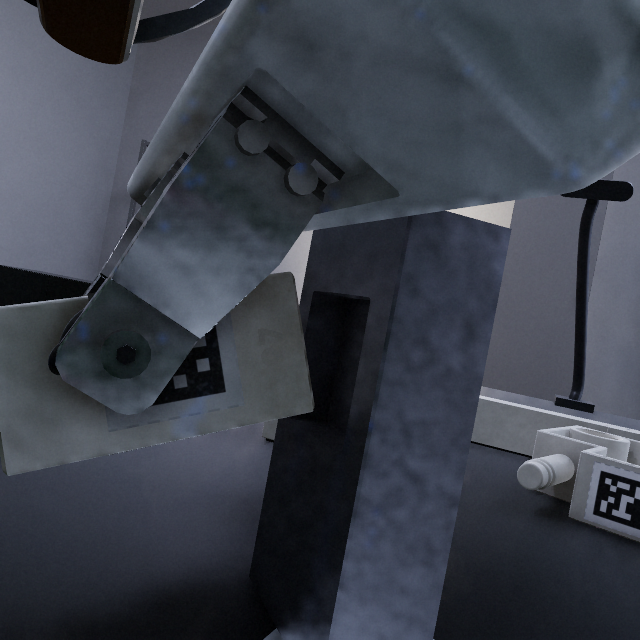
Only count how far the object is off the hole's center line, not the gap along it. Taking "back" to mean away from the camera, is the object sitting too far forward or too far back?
too far back
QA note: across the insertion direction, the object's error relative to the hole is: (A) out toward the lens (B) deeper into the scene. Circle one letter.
B
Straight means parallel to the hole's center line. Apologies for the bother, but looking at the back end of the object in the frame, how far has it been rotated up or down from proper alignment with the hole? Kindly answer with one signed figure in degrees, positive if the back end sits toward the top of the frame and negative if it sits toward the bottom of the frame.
-18°
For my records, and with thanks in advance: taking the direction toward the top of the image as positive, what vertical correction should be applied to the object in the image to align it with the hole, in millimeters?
-3.5 mm
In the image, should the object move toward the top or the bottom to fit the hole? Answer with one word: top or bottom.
bottom
